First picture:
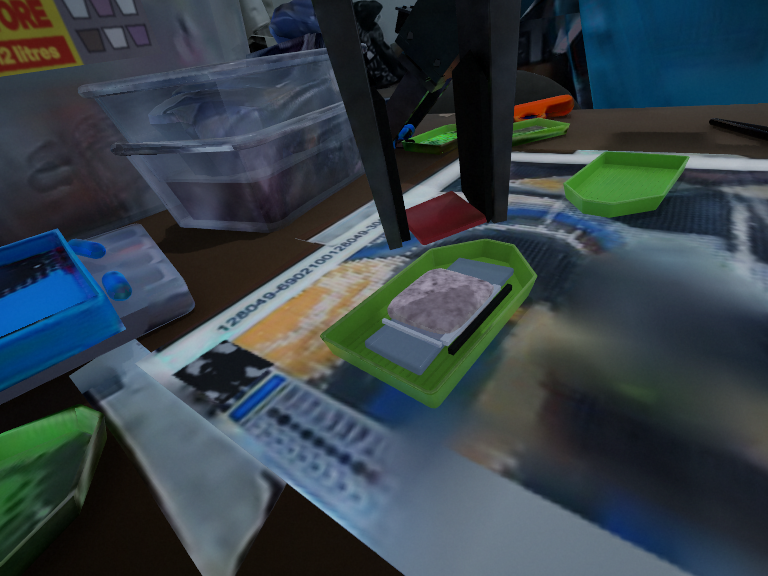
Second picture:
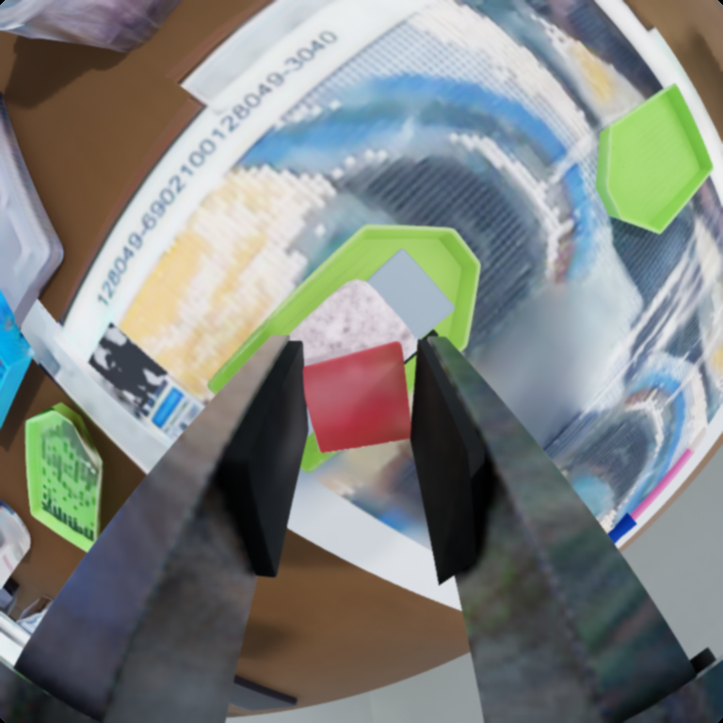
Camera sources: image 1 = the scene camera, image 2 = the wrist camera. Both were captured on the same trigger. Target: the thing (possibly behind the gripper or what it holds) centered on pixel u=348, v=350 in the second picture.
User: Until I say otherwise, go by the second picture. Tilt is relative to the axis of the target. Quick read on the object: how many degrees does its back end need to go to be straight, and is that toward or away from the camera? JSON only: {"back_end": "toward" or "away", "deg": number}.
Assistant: {"back_end": "toward", "deg": 3}
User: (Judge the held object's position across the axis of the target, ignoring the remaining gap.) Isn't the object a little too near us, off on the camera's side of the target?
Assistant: No
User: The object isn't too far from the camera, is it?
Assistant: Yes, it is.
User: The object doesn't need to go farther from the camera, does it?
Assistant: No, it doesn't.
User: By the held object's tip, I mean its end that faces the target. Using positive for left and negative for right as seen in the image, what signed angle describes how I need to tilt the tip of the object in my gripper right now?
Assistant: 5°
